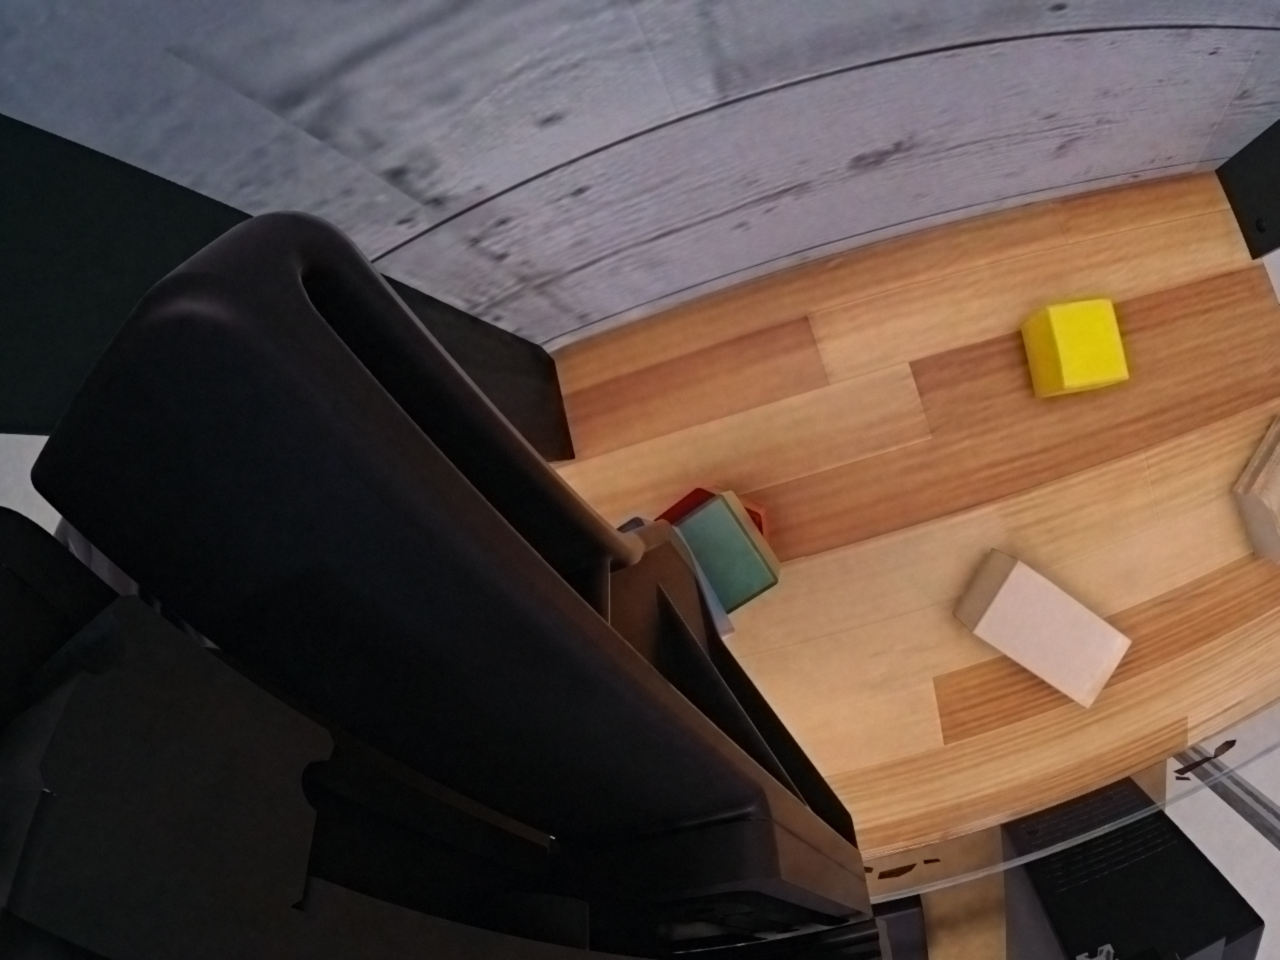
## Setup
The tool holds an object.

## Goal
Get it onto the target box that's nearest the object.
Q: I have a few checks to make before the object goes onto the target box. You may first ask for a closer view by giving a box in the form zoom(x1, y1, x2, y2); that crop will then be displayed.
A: zoom(510, 420, 860, 770)
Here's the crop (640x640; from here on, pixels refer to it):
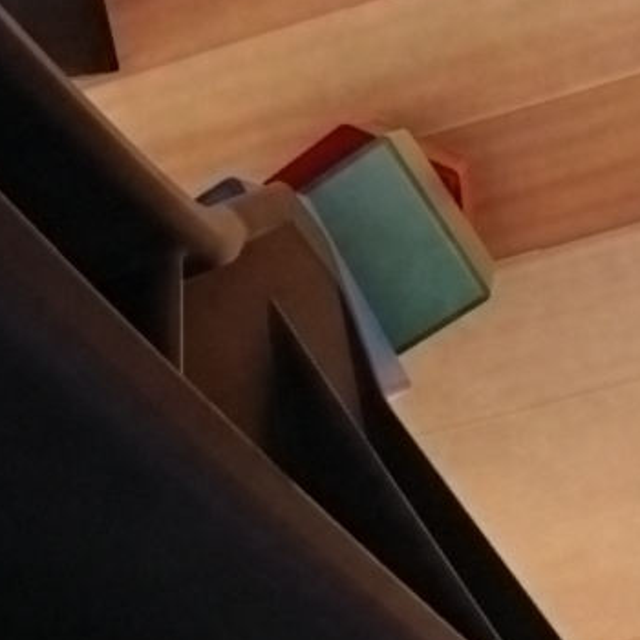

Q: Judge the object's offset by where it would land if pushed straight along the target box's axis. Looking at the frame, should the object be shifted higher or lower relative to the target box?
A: Higher

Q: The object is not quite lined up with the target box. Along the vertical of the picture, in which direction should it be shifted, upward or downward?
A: Upward

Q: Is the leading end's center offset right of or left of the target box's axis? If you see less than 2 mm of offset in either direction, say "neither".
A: Left

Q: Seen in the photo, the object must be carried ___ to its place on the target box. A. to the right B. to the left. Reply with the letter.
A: A

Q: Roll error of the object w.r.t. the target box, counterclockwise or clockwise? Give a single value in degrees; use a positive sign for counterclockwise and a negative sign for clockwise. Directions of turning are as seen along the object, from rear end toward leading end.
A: -1

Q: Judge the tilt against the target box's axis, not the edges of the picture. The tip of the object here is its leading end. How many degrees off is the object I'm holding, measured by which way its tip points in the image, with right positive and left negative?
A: 7°

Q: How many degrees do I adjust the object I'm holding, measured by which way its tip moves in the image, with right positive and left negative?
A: -7°

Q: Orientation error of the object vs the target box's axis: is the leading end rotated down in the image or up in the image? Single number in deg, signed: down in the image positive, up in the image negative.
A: 10
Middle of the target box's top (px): (356, 269)
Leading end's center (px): (274, 340)
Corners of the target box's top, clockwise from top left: (221, 240), (384, 130), (494, 298), (327, 401)
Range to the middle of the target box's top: 16.6 cm
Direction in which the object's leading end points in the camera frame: [0.37, 0.15, 0.92]

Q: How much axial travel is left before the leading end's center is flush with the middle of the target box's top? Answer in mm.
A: Can't tell exactly from nearly end-on: roughly 6 to 23 mm. A look from the side would help.
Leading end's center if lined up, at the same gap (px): (342, 283)
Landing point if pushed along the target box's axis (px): (292, 322)
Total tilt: 12°
